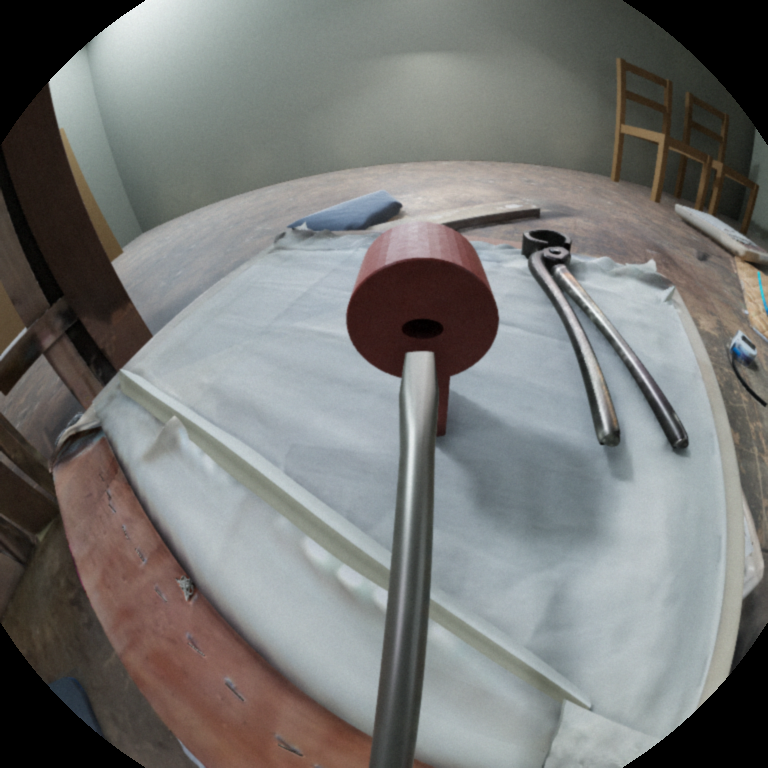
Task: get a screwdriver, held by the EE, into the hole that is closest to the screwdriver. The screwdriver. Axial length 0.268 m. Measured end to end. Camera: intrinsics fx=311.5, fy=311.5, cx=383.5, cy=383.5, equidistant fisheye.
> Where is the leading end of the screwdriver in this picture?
[419, 352]
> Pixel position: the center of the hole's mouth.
[422, 329]
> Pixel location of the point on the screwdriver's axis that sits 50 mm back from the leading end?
[412, 549]
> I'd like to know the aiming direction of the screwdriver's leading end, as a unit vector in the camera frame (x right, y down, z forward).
[0.09, -0.77, 0.63]
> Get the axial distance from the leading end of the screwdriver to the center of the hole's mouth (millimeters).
17.8 mm
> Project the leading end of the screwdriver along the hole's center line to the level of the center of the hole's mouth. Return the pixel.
[419, 314]
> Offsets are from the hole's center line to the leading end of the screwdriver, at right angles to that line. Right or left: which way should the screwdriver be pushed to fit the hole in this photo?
It should be pushed to the right.
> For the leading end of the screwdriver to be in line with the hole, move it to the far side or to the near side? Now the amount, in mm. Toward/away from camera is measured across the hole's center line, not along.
Far side, 5.7 mm
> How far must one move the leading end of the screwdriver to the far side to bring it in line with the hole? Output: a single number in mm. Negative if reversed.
+5.7
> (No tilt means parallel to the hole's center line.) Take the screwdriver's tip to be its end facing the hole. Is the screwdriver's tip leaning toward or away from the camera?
It's leaning toward the camera.
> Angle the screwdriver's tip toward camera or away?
away
